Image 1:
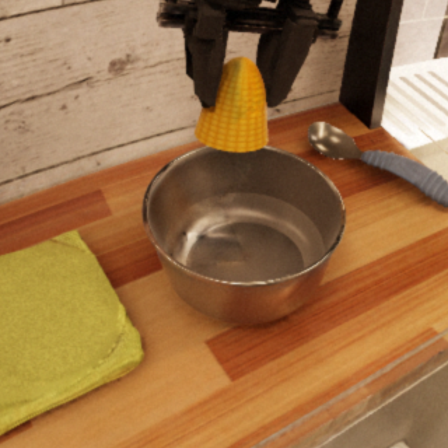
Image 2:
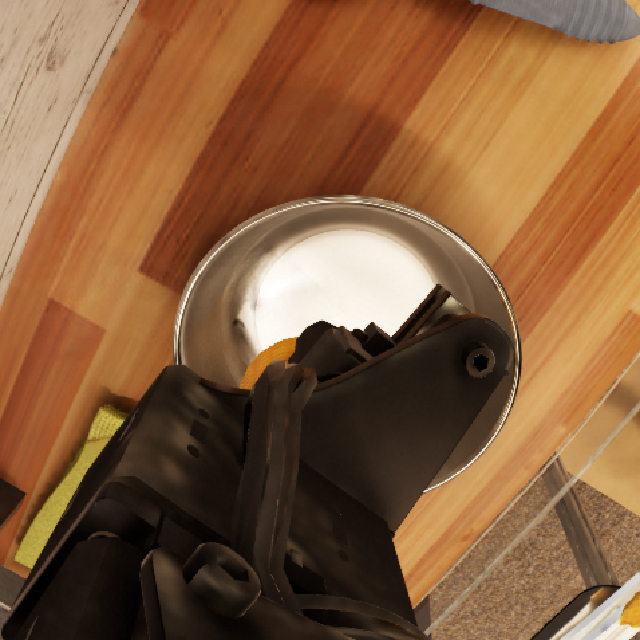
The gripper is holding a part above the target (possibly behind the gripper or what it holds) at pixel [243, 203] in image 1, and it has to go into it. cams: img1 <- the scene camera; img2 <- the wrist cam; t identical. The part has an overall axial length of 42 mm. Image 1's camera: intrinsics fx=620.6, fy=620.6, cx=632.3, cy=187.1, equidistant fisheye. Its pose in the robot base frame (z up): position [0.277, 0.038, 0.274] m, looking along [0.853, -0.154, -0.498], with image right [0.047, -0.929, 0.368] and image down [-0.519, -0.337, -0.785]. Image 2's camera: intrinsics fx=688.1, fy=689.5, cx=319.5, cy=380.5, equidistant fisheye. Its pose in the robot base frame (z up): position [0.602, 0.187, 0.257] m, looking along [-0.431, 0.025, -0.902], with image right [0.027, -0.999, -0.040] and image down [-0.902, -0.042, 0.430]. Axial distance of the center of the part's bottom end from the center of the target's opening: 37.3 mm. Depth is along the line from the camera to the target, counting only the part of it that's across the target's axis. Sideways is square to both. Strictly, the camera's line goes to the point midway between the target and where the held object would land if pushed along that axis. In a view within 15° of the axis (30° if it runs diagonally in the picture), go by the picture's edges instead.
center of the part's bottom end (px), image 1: (231, 135)
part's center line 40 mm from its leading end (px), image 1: (242, 60)
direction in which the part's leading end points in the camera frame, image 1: [-0.35, 0.89, 0.31]
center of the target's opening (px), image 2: (347, 367)
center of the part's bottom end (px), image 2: (308, 406)
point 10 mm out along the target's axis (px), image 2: (347, 380)
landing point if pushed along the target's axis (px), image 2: (314, 354)
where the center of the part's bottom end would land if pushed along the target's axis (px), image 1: (231, 192)

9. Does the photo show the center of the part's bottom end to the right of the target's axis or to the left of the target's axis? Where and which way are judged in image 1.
left

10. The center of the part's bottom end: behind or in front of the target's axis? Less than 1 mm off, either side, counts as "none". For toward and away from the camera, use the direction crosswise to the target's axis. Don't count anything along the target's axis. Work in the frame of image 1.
behind

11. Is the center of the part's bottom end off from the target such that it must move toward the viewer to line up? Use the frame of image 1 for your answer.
yes

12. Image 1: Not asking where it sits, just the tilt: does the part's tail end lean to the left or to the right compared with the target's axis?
right

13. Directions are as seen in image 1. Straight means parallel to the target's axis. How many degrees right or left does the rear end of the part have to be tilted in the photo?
6° left.

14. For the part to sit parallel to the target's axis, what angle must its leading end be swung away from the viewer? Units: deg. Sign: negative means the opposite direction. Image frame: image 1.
11

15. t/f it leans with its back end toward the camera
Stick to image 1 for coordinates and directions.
false

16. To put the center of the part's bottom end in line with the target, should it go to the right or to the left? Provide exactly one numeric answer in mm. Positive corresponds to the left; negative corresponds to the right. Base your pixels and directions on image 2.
-11.4

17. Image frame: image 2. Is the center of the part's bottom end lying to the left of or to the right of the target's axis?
left
